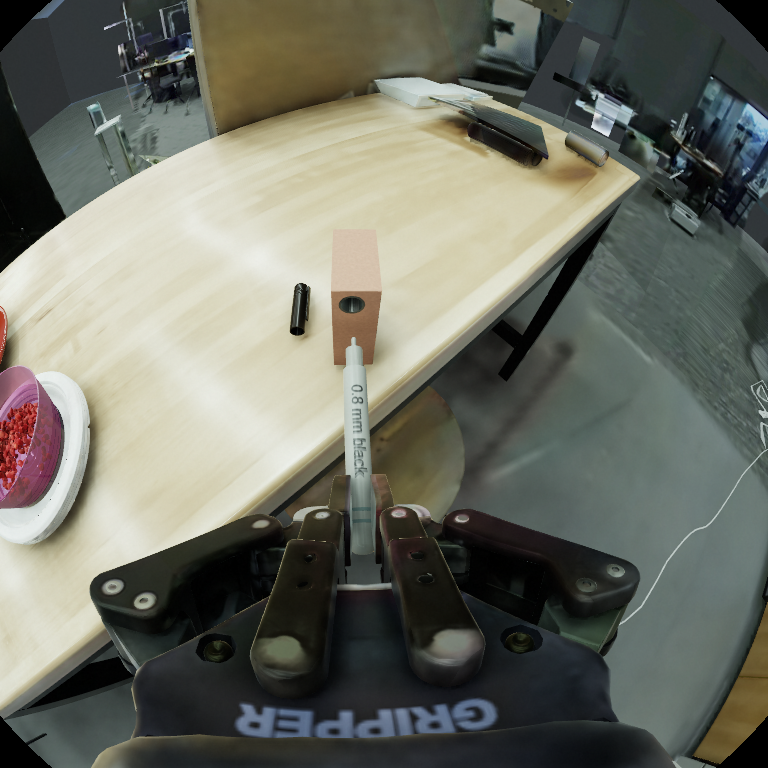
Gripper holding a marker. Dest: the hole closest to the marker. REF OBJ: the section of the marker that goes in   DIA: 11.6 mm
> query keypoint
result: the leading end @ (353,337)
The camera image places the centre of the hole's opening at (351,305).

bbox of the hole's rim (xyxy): [340, 297, 362, 312]
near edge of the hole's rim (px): (351,297)
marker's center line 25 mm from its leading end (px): (355,378)
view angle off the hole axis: 48 degrees
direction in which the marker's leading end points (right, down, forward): [-0.07, -0.88, 0.47]
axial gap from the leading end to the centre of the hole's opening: 25 mm
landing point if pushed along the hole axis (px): (352,302)
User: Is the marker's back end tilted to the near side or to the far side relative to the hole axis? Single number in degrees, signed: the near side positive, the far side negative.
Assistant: 0
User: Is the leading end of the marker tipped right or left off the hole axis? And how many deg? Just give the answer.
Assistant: 0 degrees
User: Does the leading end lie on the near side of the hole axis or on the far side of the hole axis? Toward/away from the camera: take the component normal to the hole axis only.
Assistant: near side
